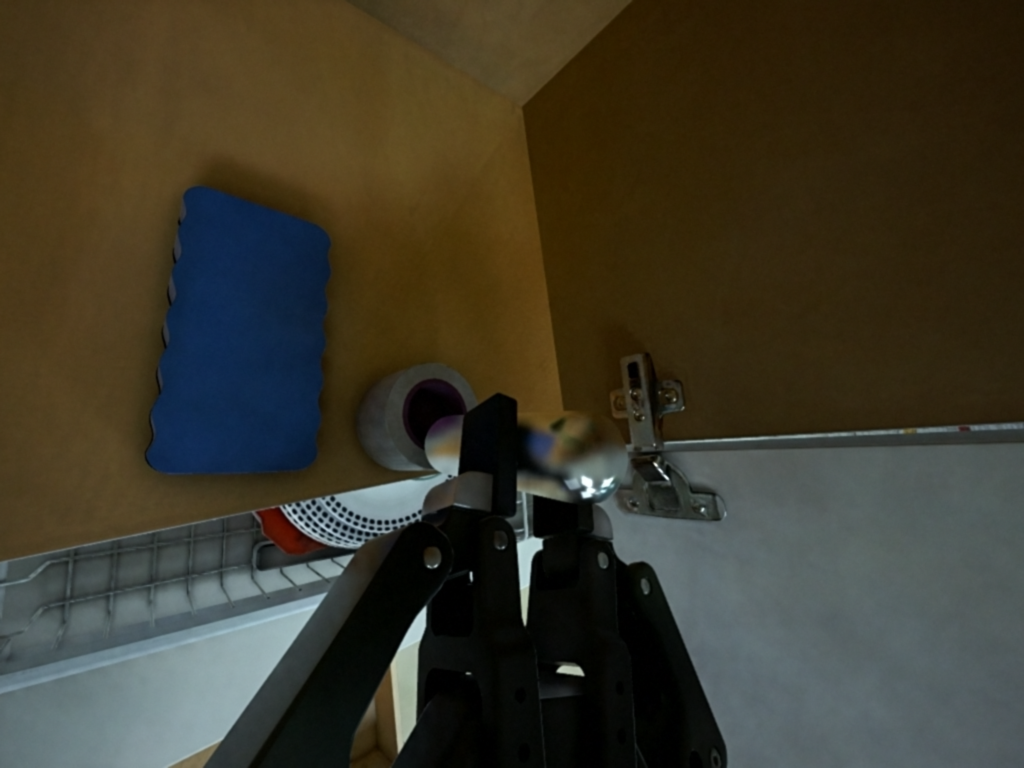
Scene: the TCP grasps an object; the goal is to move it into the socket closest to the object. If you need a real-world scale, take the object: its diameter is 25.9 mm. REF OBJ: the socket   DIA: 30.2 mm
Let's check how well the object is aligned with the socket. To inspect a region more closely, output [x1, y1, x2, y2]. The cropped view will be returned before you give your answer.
[350, 270, 620, 540]
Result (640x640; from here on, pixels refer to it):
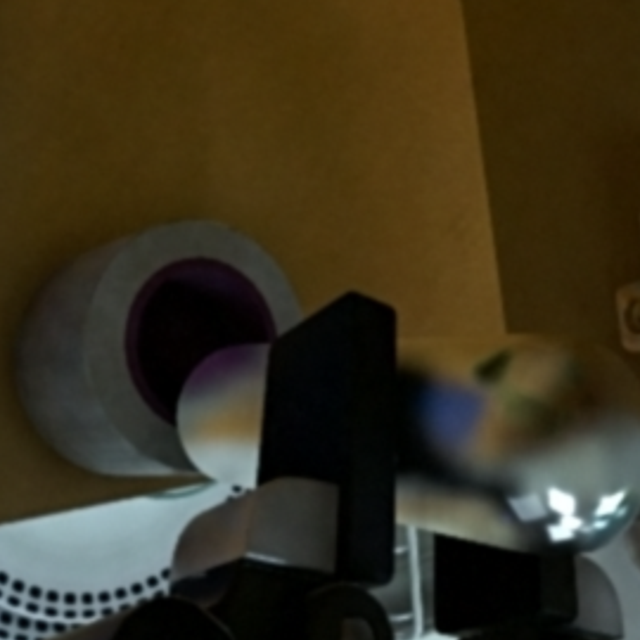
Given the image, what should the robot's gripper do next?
Tilt the object's rear end 4° up in the image and 8° farther from the camera, pivoting on its leading end. Shift the object 14.2 mm up in the image. Then slide it straight in.
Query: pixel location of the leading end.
(238, 413)
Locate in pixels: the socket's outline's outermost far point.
(268, 337)
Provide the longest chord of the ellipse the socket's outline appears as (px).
152 px
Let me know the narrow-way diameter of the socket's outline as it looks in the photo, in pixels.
131 px
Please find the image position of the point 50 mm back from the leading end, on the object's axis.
(389, 427)
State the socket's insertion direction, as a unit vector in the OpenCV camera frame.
[-0.66, 0.16, 0.73]
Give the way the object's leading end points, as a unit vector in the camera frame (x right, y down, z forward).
[-0.57, 0.08, 0.82]
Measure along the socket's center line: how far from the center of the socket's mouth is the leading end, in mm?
10.1 mm
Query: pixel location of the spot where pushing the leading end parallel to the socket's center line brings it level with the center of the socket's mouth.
(210, 416)
